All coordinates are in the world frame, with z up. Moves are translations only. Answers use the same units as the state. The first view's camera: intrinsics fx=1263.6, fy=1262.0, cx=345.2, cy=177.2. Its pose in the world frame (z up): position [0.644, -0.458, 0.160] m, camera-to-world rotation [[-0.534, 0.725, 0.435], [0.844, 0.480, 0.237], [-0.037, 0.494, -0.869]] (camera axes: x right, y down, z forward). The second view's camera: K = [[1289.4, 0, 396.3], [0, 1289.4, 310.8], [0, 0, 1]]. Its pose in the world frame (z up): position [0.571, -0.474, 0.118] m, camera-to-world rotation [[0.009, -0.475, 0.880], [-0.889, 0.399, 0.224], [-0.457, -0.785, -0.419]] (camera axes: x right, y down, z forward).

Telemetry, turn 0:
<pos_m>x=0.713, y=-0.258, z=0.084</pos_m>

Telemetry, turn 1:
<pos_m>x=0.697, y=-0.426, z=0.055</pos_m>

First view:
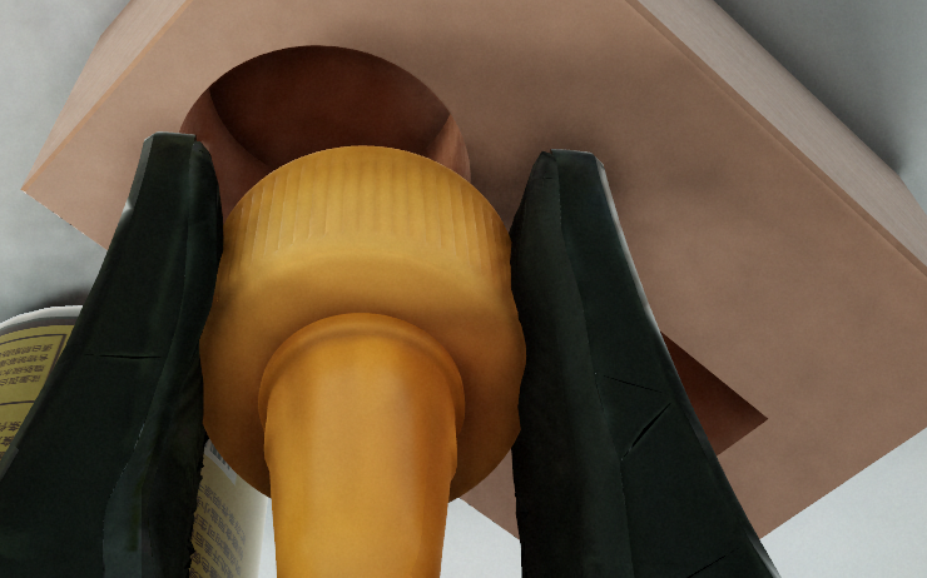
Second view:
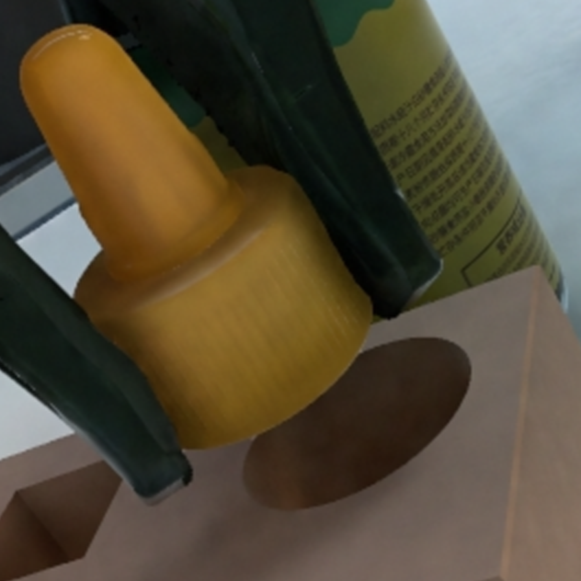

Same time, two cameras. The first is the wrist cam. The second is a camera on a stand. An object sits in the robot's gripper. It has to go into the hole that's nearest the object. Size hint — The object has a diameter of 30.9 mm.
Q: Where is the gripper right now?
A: x=0.697, y=-0.426, z=0.055
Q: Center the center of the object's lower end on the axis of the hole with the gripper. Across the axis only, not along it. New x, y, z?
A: x=0.695, y=-0.433, z=0.055
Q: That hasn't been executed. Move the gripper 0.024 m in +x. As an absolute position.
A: x=0.721, y=-0.426, z=0.055
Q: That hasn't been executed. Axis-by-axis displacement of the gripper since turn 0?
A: x=-0.016, y=-0.168, z=-0.029
